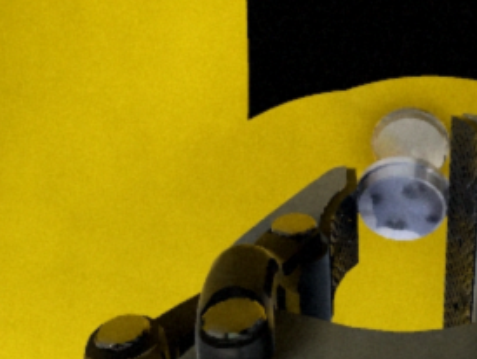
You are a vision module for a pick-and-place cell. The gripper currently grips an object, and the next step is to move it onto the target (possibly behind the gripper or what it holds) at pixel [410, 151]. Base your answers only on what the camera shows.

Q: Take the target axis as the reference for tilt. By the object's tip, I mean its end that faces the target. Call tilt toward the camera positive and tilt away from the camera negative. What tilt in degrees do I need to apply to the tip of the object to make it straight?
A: -12°
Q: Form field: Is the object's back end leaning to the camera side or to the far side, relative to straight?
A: The back end leans 12° to the far side.
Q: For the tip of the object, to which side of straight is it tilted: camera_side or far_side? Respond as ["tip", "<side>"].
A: ["tip", "camera_side"]
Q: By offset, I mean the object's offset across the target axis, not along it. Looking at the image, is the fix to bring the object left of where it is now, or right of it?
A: The fix is to bring it right.
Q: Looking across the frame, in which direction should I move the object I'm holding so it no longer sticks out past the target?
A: To the right.
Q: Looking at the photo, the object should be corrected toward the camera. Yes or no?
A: No
